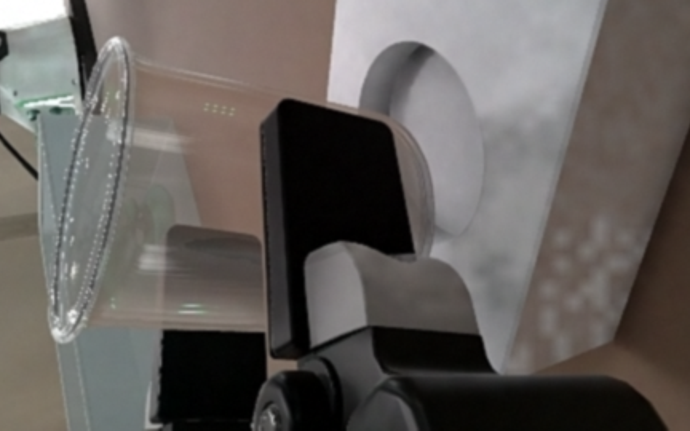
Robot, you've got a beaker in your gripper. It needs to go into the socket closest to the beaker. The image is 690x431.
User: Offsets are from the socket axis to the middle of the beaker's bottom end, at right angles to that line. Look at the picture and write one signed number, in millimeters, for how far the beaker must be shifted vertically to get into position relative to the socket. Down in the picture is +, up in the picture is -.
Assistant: -15.5 mm
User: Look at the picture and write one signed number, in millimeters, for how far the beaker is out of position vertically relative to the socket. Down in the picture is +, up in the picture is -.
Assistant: +15.5 mm
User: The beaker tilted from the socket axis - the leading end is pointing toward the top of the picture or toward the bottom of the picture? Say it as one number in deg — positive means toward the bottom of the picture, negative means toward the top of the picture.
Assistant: 16.9
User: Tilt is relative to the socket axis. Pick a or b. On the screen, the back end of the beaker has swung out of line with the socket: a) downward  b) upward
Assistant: b
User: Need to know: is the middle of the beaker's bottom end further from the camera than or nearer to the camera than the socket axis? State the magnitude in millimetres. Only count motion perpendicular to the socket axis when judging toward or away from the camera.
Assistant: nearer, 10.9 mm
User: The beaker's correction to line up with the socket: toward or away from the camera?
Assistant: Away
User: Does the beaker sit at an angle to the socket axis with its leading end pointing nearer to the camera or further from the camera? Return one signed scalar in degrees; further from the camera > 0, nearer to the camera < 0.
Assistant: 5.1
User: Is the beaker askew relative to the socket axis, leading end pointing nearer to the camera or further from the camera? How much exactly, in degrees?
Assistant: further, 5.1°
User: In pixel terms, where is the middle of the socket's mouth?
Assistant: (411, 143)
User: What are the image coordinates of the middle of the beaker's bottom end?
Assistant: (373, 222)
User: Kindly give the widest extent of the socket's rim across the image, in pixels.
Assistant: 207 px
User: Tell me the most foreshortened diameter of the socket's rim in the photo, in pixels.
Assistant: 121 px
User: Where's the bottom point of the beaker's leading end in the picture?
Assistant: (369, 328)
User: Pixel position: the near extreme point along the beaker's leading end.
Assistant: (441, 218)
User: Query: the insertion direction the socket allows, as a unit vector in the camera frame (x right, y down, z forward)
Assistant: [0.90, -0.12, 0.43]
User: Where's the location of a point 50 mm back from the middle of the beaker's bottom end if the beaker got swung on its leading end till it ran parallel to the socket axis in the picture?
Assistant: (128, 278)
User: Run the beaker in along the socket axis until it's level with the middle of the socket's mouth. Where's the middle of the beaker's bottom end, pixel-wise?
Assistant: (453, 203)
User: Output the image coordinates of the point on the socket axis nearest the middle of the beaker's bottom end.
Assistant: (334, 156)
